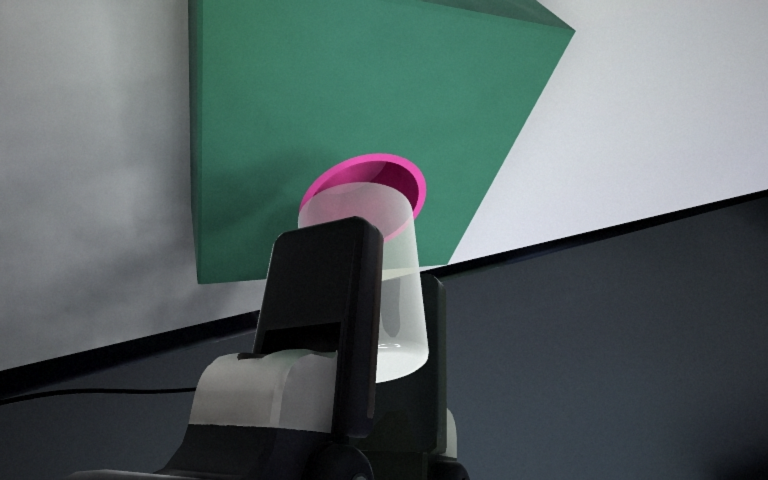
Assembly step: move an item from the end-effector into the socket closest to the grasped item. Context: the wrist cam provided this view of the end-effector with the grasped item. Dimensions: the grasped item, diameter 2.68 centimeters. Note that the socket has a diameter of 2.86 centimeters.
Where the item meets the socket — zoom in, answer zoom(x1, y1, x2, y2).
zoom(200, 60, 490, 350)
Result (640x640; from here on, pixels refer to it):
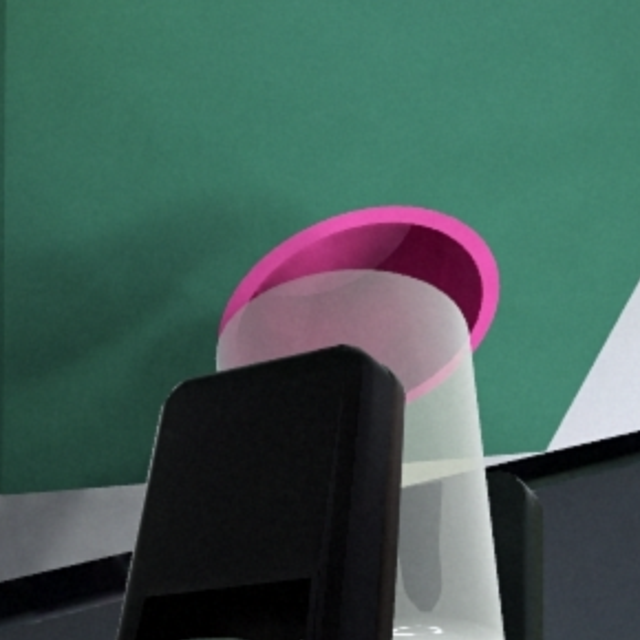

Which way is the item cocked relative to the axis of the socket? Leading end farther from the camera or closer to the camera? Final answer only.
Closer

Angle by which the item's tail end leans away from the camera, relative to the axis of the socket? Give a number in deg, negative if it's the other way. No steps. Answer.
5

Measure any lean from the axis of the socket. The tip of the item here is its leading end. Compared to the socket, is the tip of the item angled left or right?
Right.

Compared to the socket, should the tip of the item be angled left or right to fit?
Left.

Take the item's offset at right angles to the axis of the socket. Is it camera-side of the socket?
Yes.

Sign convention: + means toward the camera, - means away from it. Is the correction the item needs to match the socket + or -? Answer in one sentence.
The correction is -.

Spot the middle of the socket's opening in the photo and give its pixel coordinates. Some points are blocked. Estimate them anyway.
(363, 325)

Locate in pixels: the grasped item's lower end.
(343, 351)

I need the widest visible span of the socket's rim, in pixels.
257

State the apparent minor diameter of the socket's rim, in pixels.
175

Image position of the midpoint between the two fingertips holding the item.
(366, 443)

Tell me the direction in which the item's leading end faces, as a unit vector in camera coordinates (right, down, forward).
[-0.13, -0.83, 0.54]

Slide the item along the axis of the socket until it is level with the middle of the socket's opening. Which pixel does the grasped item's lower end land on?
(330, 317)

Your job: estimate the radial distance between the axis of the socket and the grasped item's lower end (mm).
4
